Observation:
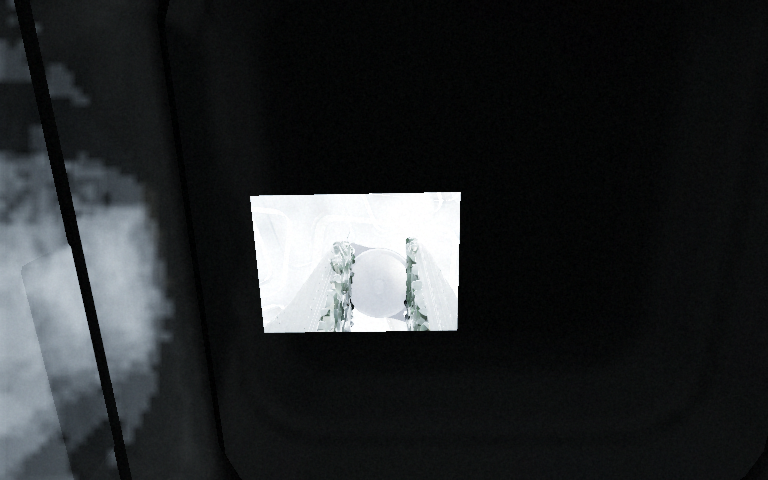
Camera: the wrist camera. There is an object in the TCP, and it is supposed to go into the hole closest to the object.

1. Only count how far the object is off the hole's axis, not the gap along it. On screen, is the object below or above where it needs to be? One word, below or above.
below

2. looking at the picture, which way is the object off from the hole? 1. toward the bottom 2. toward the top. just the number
1

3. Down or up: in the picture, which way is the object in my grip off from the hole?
down

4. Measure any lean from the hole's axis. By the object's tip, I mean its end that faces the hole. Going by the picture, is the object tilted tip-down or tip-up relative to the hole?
tip-up

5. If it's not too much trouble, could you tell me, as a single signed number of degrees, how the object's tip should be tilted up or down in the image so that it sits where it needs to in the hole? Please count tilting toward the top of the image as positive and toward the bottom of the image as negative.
-8°

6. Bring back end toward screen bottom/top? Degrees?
Toward screen top, 8°

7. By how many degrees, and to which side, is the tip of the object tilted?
4° to the left

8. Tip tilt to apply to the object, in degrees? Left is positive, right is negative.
-4°
